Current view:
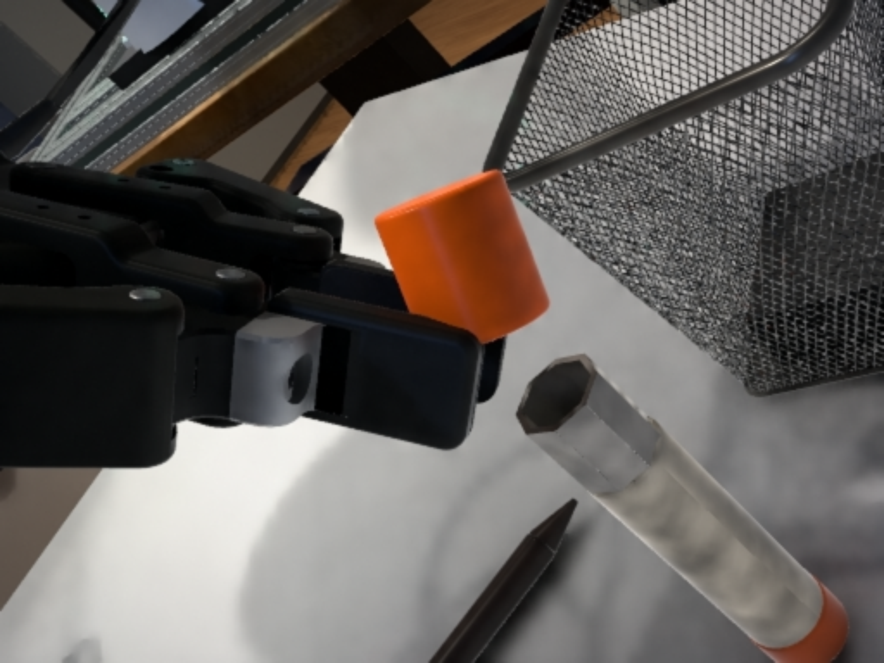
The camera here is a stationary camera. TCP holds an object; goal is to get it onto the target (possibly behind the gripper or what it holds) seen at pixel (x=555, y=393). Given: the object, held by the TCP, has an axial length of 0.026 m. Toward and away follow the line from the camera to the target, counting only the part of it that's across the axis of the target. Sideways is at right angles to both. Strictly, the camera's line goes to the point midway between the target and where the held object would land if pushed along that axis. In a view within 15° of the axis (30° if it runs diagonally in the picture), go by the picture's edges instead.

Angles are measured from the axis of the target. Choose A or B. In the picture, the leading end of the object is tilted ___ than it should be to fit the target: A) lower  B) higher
A
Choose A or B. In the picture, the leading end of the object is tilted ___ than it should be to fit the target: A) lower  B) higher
A
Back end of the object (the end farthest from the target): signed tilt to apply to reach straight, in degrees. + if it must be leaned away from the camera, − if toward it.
-17.8°
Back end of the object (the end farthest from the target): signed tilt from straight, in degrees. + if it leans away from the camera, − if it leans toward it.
17.8°
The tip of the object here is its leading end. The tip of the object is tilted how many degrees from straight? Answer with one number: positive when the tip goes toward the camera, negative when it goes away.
+17.8°
